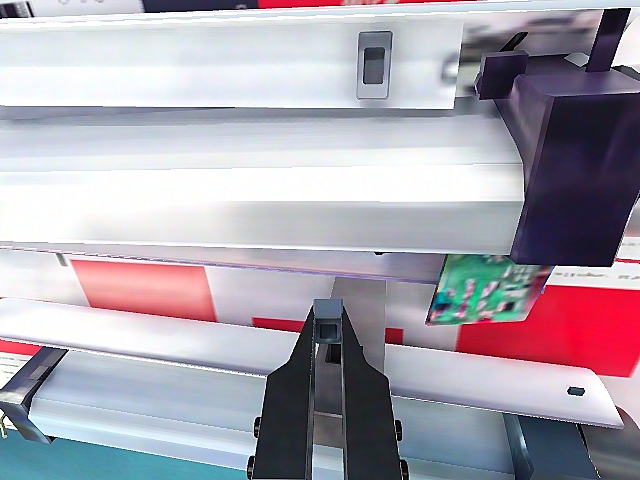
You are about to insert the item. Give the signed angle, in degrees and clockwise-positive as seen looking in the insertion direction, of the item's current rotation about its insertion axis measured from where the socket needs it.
-9°

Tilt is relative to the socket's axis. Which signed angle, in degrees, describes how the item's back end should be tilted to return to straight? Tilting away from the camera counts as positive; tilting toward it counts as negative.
+19°

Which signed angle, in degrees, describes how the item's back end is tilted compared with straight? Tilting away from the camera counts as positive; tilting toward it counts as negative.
-19°

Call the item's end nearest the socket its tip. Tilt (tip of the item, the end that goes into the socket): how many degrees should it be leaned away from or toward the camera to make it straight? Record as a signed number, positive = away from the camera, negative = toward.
-19°

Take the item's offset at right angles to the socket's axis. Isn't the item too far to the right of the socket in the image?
No

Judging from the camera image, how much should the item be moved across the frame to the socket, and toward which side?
6.3 mm toward the right

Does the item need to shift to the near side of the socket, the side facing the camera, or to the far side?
far

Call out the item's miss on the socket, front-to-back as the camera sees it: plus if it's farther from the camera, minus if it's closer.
-1.0 mm
